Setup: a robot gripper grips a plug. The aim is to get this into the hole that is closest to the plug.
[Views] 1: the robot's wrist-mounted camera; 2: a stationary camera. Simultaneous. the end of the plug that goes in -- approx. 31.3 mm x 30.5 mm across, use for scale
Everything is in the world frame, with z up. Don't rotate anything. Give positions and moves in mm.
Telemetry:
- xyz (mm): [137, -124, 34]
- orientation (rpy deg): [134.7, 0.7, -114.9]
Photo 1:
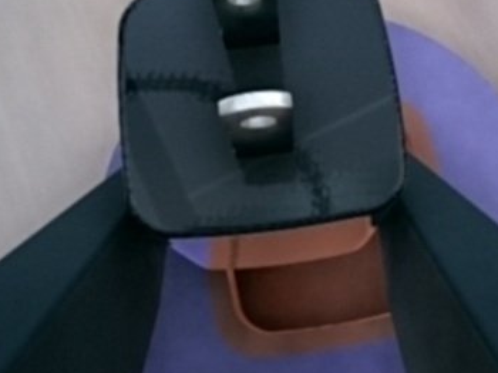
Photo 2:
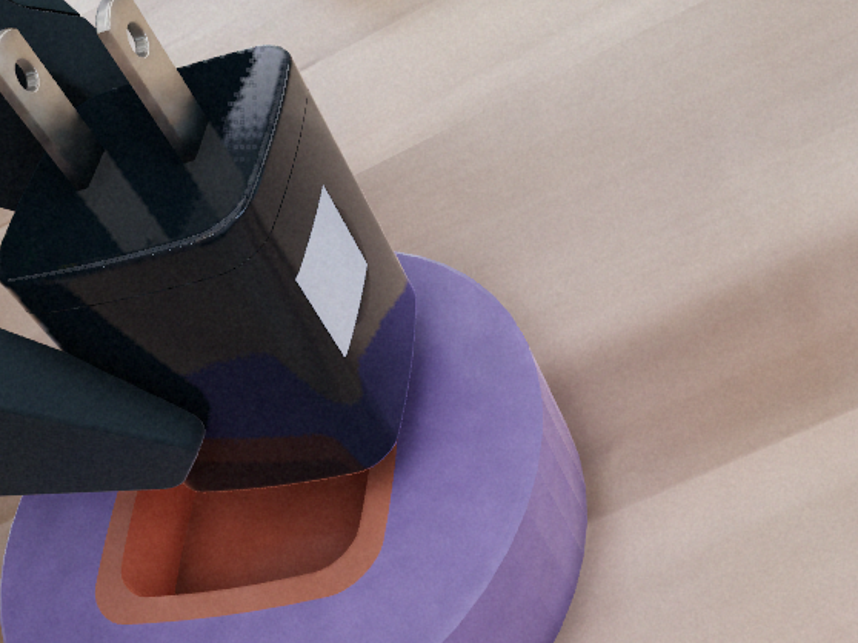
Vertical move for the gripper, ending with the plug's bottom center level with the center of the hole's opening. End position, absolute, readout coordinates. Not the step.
[137, -124, 29]
